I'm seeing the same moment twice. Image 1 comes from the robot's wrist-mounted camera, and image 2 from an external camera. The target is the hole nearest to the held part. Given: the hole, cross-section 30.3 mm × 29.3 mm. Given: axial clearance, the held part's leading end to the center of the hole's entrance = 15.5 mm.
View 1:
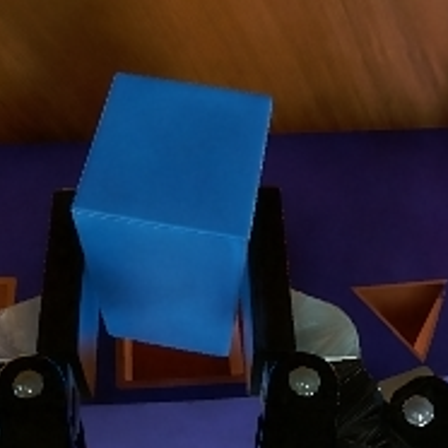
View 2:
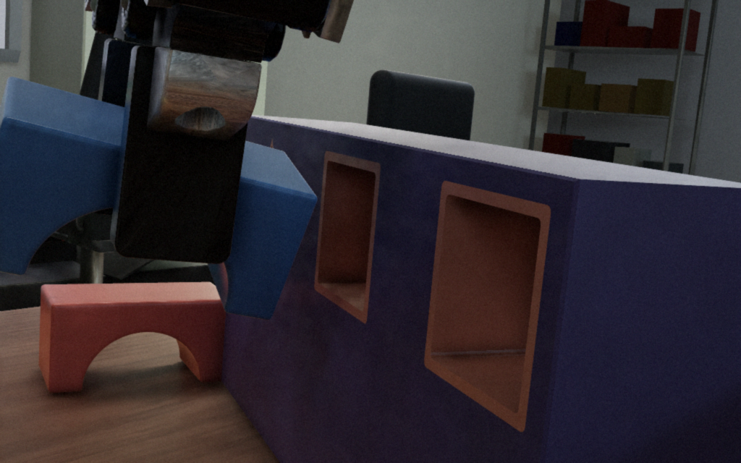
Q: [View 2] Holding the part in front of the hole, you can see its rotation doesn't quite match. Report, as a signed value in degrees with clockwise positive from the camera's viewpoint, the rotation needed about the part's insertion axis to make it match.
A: -15 degrees

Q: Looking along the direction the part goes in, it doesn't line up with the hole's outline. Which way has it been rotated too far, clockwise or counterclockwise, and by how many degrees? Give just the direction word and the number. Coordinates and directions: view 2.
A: clockwise 15

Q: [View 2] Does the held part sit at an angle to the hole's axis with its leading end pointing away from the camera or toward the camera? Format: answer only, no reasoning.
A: away

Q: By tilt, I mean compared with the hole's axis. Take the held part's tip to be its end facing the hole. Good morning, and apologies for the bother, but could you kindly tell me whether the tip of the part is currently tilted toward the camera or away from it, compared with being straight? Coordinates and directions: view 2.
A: Away

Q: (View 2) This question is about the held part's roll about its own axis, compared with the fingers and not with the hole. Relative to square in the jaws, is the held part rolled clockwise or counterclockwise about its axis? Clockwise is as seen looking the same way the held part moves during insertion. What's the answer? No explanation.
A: clockwise

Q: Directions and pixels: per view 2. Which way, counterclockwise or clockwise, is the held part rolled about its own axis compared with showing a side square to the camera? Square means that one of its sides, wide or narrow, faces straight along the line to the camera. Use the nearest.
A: clockwise

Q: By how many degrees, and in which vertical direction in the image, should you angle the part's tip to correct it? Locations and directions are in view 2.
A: 11° up

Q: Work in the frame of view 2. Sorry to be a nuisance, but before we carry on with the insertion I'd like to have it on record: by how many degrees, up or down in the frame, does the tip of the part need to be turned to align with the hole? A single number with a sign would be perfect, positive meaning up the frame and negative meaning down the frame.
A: +11°

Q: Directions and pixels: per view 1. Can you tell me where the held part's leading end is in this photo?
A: (180, 290)

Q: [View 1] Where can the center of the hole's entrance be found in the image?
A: (181, 326)

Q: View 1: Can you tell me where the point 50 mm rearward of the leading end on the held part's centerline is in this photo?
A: (176, 181)

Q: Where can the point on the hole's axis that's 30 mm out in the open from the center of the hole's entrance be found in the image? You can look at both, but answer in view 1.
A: (180, 255)

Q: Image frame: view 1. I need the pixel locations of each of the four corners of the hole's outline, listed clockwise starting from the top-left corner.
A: (123, 280), (232, 275), (244, 374), (124, 380)

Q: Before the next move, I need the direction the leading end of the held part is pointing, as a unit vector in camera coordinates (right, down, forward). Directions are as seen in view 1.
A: [-0.01, 0.55, 0.84]

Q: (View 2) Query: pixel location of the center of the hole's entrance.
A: (344, 232)

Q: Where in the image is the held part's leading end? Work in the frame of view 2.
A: (278, 233)

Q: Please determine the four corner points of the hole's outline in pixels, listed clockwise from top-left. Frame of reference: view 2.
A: (327, 159), (375, 173), (363, 313), (317, 282)

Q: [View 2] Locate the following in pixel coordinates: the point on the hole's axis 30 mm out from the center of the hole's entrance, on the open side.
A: (213, 229)

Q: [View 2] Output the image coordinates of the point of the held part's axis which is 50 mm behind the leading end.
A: (42, 178)

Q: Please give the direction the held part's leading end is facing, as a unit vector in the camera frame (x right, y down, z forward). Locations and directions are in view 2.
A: [0.87, 0.22, 0.44]

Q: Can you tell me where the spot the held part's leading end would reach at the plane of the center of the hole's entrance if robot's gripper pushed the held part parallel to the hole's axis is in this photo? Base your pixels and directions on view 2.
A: (344, 234)

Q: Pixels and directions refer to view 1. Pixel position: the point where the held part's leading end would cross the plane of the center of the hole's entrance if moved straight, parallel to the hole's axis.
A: (180, 324)

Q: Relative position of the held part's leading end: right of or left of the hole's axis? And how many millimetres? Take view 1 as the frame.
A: left, 0.1 mm
